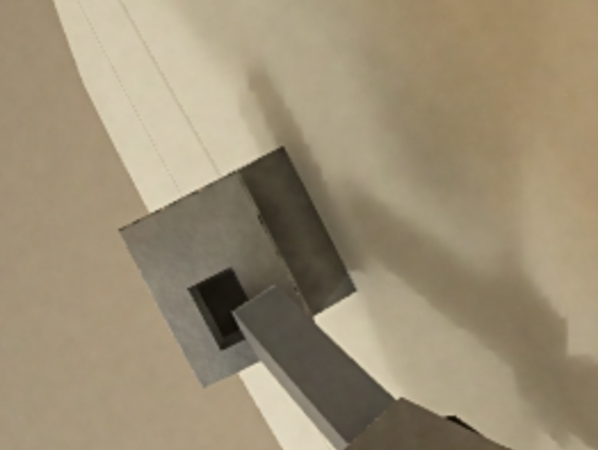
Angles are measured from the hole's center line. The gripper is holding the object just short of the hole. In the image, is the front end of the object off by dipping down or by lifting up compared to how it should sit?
up

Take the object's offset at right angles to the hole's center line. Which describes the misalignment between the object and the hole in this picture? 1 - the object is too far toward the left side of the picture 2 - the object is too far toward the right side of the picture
2

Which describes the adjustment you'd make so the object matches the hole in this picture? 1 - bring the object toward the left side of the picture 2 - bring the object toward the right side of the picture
1

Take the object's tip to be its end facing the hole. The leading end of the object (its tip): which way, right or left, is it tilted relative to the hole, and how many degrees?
Left, 24°

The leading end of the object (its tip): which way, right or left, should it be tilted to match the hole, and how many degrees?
Right, 24°

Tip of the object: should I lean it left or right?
Right.
